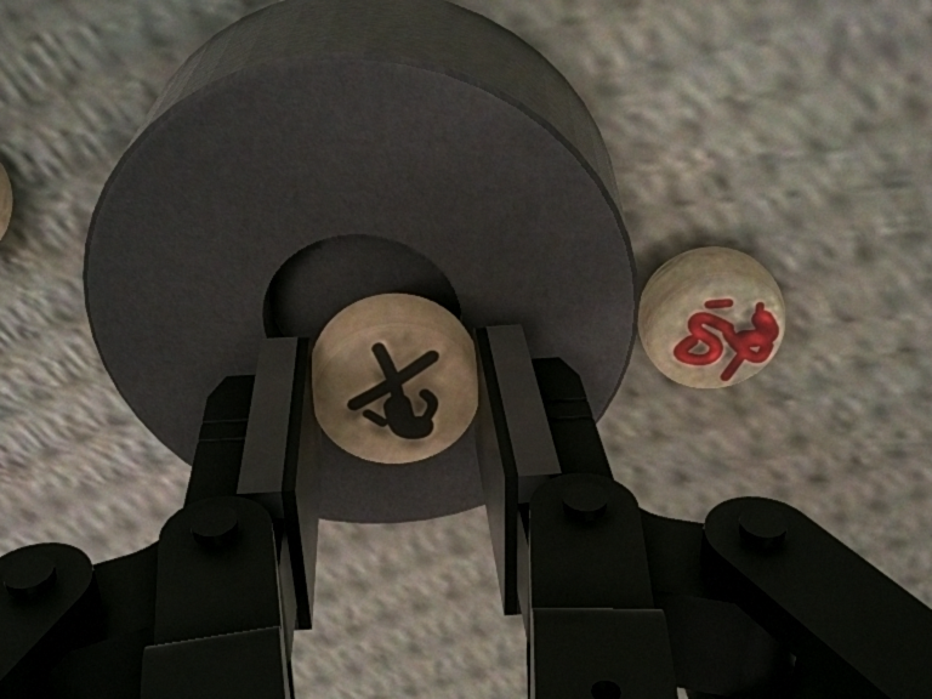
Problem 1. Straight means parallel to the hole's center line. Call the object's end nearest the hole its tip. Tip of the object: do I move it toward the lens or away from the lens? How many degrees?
Toward the lens, 3°
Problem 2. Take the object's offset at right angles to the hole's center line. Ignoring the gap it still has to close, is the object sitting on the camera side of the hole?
No
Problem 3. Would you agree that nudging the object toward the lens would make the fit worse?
No
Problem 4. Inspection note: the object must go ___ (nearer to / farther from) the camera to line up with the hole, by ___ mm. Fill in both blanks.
Nearer to, 3.2 mm
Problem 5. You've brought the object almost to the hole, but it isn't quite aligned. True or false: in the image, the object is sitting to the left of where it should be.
False
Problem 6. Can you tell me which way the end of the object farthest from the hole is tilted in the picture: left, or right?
Right
